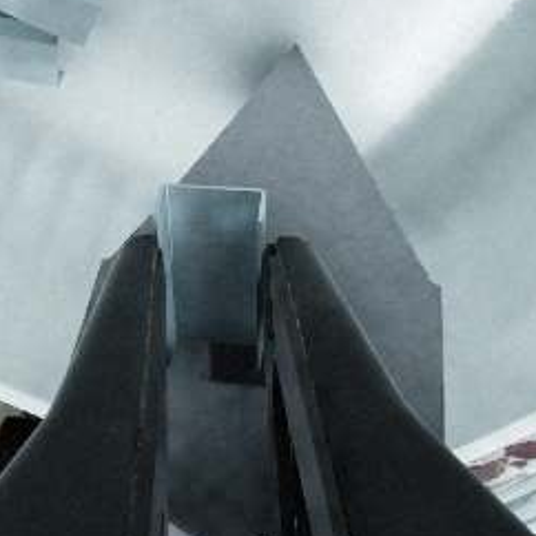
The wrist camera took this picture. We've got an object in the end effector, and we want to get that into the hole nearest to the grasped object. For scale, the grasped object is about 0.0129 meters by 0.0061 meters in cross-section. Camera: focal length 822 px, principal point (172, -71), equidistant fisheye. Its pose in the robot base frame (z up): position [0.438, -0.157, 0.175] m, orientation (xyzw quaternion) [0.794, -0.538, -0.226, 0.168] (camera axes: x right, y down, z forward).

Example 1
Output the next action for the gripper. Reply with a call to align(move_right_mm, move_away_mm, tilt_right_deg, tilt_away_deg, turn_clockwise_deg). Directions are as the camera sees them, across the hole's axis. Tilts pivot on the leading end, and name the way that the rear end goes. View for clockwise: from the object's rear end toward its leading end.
align(6.0, 0.4, 0, -10, 1)
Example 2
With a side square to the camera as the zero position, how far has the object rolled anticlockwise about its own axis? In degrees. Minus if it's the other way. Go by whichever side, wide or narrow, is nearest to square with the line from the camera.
-9
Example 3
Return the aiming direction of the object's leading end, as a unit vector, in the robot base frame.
[-0.90, -0.40, 0.17]
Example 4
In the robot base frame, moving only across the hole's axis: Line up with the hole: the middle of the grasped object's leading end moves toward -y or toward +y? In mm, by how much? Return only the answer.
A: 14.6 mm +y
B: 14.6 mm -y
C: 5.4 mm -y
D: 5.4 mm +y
C
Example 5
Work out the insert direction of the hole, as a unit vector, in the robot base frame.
[-0.92, -0.38, 0.00]
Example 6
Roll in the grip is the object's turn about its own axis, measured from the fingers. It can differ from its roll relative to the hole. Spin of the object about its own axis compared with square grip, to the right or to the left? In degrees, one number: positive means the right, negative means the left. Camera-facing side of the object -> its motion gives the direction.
-10
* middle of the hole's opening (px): (257, 359)
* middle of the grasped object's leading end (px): (215, 356)
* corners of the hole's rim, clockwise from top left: (208, 329), (315, 338), (310, 390), (198, 380)
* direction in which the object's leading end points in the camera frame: [0.05, 0.93, 0.36]
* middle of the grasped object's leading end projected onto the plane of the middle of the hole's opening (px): (215, 363)
